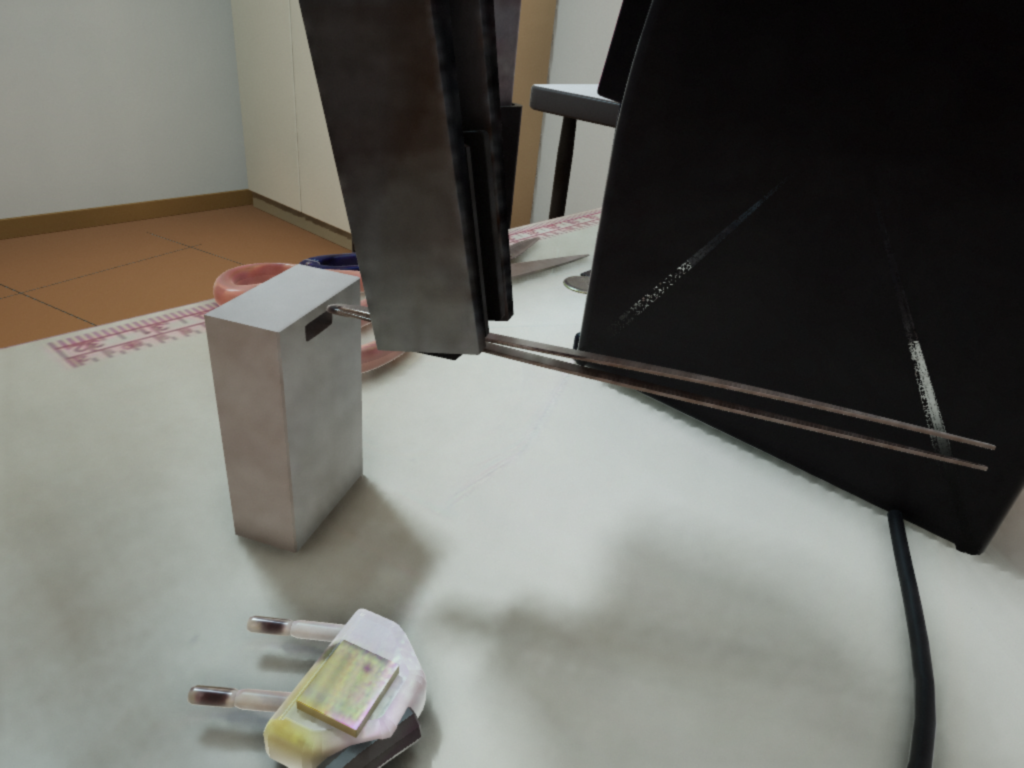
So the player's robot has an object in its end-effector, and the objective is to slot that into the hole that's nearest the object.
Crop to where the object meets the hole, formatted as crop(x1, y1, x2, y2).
crop(250, 240, 390, 380)
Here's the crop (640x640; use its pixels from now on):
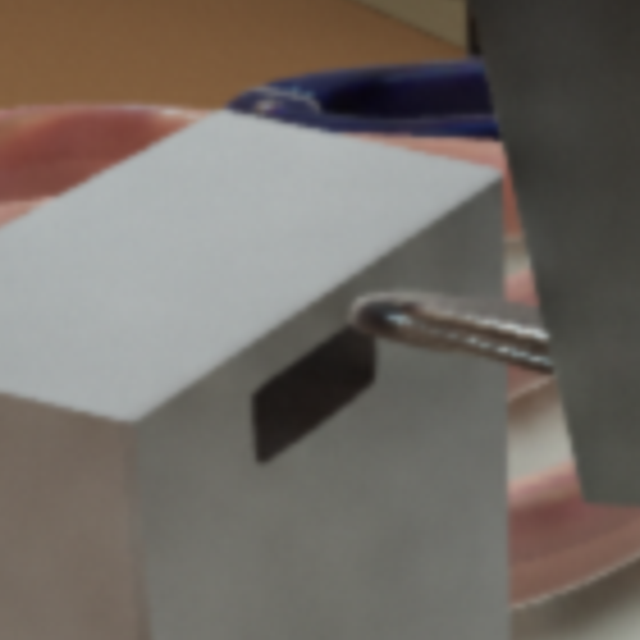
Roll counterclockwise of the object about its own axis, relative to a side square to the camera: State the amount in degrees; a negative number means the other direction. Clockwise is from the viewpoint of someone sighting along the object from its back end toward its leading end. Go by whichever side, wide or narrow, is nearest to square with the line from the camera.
+9
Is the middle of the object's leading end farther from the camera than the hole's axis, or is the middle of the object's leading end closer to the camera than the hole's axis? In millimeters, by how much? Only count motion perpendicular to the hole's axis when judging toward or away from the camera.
2 mm closer
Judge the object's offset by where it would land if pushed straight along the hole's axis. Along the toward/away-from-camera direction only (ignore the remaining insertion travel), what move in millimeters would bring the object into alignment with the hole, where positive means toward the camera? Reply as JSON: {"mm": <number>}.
{"mm": -2}
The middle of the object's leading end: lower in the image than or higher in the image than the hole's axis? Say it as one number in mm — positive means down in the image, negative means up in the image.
-5
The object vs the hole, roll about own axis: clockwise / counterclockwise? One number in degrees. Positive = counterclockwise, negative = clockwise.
-19
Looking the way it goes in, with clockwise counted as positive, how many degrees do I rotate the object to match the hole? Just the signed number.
-19
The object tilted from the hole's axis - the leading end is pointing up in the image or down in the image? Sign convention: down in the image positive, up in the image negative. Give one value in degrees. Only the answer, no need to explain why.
0
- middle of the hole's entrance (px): (316, 387)
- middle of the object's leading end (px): (362, 302)
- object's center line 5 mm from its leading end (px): (450, 322)
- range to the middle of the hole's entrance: 16.6 cm
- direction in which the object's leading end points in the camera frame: [-0.96, -0.23, 0.18]
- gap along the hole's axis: 3 mm
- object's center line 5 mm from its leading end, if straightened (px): (450, 322)
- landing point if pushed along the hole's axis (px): (315, 291)
